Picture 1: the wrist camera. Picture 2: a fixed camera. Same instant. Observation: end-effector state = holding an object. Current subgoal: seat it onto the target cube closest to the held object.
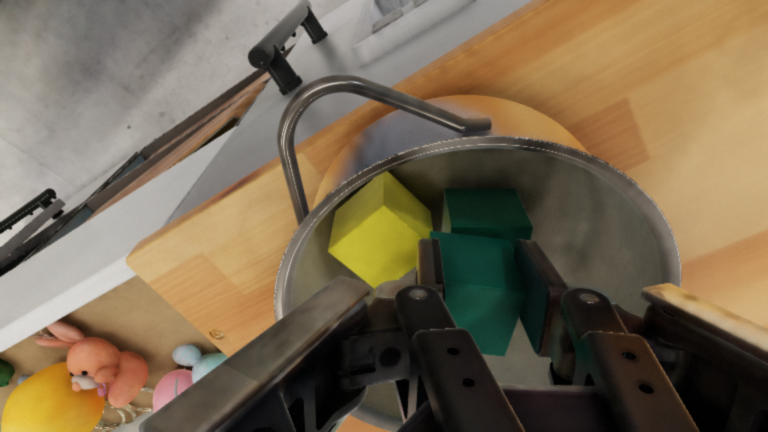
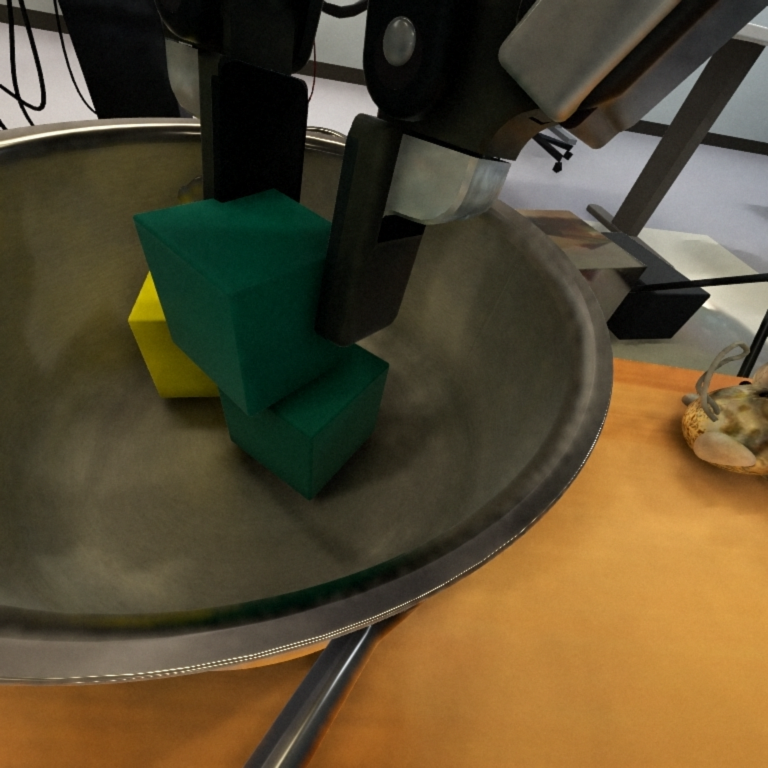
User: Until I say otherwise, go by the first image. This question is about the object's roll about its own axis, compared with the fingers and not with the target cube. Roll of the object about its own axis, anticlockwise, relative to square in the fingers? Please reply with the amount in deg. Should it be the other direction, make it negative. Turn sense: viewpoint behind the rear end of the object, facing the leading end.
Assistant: -5
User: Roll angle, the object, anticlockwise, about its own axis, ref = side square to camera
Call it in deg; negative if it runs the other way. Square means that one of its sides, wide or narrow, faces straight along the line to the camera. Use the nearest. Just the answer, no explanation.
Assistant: -20
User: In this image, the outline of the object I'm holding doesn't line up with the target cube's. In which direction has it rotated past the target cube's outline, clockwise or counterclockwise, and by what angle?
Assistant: Clockwise, 7°.
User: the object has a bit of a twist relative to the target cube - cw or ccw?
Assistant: cw
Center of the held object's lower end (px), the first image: (461, 266)
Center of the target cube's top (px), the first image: (488, 259)
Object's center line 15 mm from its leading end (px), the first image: (466, 292)
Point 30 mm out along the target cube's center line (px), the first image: (503, 315)
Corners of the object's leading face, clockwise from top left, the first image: (429, 229), (509, 238), (490, 300), (417, 292)
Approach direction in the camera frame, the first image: [0.01, -0.53, 0.85]
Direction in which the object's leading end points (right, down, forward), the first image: [0.02, -0.52, 0.85]
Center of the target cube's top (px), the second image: (306, 364)
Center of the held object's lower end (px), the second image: (266, 349)
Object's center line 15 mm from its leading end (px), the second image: (261, 295)
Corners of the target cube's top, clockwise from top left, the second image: (210, 366), (302, 310), (391, 363), (311, 439)
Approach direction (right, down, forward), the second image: [-0.15, 0.67, 0.73]
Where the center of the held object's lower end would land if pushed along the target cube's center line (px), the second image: (266, 351)
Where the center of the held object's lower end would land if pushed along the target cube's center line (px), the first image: (461, 265)
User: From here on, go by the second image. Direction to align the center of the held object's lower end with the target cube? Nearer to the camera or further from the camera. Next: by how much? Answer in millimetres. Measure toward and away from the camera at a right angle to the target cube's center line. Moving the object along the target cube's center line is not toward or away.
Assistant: 4.9 mm nearer
